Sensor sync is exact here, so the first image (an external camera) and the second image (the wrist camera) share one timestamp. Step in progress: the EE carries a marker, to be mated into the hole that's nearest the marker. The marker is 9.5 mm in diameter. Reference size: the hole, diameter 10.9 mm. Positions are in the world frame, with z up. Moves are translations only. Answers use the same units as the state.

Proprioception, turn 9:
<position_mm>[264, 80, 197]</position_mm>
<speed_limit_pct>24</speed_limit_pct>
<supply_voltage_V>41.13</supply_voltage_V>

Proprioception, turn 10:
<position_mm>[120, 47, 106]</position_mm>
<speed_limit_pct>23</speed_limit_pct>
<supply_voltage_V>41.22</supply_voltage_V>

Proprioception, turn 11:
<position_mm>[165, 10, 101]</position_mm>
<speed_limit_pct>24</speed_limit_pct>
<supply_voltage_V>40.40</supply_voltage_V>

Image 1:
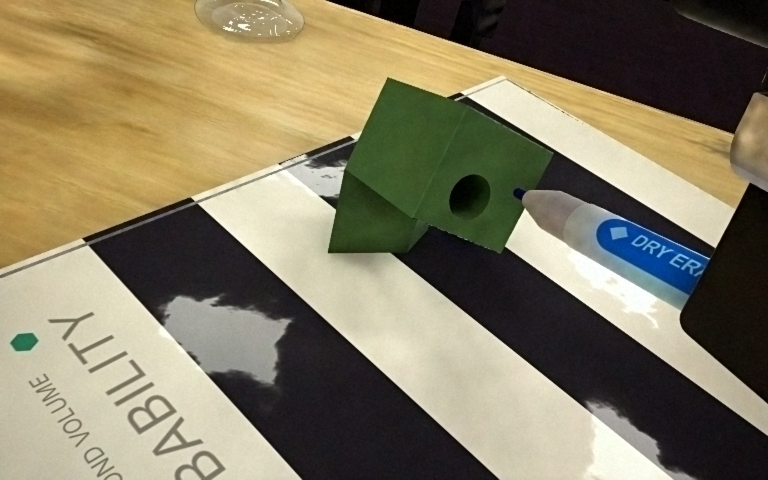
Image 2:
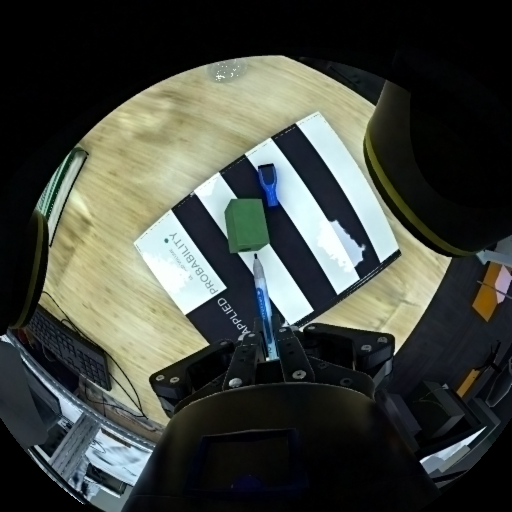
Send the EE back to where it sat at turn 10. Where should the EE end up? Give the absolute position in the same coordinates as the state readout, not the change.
[120, 47, 106]
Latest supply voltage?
40.40 V
